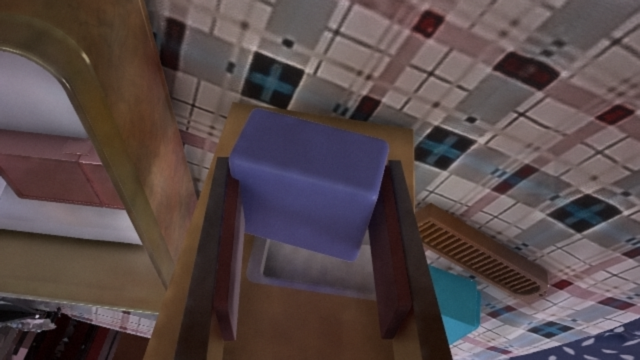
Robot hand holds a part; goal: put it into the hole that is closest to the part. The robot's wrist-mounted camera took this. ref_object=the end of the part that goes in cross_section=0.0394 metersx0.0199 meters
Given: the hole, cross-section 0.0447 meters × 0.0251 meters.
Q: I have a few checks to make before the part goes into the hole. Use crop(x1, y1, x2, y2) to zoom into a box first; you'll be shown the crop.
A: crop(130, 40, 410, 320)
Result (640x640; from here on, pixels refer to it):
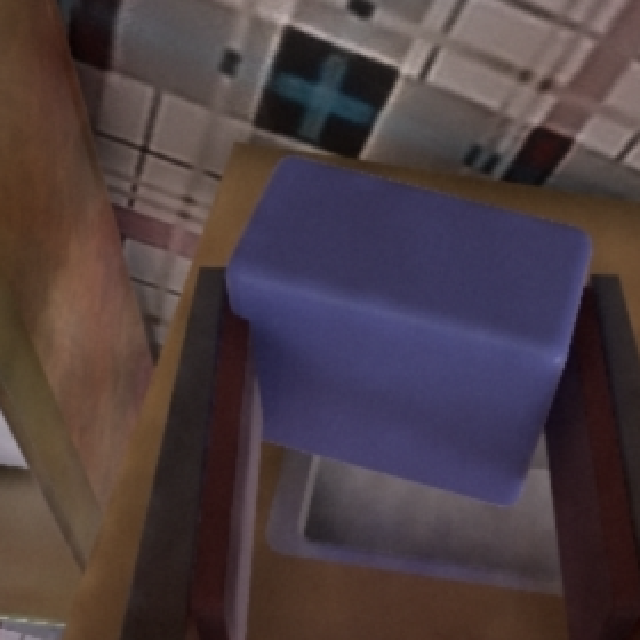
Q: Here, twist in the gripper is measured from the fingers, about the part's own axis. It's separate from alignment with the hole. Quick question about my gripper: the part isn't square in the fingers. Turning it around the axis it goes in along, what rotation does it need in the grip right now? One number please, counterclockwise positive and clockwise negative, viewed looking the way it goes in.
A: 17°
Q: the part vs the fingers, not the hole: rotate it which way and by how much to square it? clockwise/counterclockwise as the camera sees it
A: counterclockwise, 17°
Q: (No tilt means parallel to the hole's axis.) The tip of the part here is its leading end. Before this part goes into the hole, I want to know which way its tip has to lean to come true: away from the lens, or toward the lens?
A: Toward the lens
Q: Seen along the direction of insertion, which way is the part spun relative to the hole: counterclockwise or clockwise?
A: It's spun clockwise.
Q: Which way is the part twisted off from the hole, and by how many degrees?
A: Clockwise, 8°
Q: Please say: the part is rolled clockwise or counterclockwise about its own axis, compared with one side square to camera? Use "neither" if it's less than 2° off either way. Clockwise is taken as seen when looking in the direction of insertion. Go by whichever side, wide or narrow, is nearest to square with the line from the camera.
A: Clockwise
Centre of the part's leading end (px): (398, 418)
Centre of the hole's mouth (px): (449, 488)
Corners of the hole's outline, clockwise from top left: (324, 401), (591, 441), (587, 583), (294, 539)
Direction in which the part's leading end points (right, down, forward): [-0.07, 0.56, 0.82]
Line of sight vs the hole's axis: 29°
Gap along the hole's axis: 18 mm
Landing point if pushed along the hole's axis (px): (391, 479)
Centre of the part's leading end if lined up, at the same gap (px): (462, 428)
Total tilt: 3°
